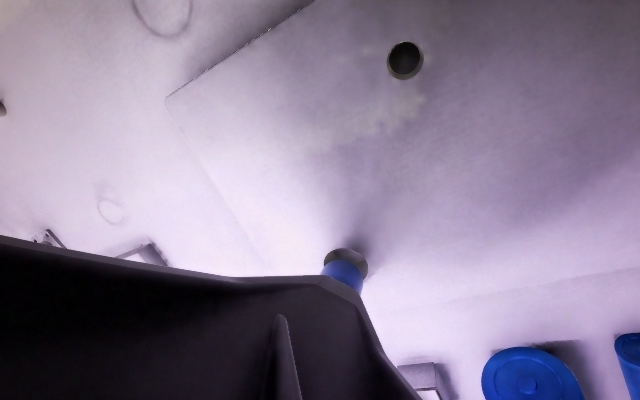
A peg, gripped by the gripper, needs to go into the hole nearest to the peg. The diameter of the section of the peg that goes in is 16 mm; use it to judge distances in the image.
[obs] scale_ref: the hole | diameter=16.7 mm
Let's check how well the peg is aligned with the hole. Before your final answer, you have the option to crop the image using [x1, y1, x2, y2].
[300, 240, 400, 340]
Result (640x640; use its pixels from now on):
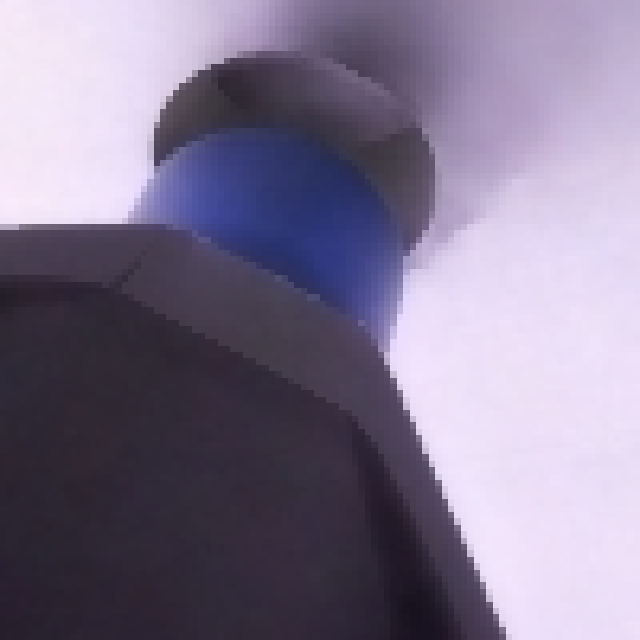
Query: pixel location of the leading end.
[265, 257]
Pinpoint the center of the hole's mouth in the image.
[291, 174]
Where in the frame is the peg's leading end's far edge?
[234, 379]
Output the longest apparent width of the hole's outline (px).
288 px
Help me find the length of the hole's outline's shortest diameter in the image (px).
221 px
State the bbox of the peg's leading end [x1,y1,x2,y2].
[129, 125, 406, 386]
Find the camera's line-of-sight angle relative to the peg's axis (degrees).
27.0°
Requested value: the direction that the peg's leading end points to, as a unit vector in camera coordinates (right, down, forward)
[0.24, -0.18, 0.95]
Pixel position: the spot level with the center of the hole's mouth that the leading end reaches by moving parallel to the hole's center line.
[280, 197]
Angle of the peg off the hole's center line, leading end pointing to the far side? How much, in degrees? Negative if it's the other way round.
15.7
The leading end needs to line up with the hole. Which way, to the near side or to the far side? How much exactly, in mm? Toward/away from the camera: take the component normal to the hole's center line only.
Near side, 1.9 mm
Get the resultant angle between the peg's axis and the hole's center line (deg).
16.1°
